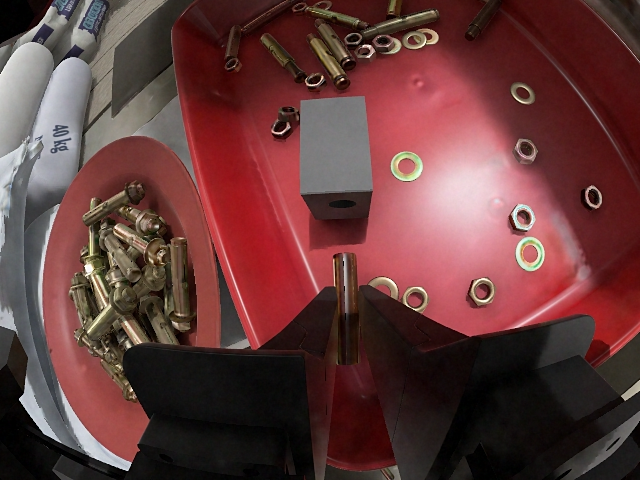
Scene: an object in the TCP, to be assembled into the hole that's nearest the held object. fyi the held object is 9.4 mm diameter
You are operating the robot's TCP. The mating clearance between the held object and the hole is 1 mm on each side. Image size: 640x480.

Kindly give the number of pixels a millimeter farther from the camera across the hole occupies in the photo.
0.7
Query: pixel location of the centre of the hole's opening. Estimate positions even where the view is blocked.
(342, 204)
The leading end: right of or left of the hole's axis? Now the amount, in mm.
0 mm
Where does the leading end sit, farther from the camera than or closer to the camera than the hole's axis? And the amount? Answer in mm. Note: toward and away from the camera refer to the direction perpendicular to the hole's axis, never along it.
2 mm farther
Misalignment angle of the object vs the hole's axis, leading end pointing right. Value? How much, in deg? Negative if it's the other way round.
-1
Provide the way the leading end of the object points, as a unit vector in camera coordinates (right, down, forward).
[-0.02, -0.96, 0.28]
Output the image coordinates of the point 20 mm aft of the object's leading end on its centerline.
(346, 305)
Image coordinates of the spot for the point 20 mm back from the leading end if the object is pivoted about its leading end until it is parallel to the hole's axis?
(345, 305)
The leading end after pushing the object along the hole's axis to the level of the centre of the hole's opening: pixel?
(342, 205)
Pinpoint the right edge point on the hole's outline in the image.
(356, 203)
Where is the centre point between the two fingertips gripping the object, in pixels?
(344, 299)
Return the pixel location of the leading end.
(344, 255)
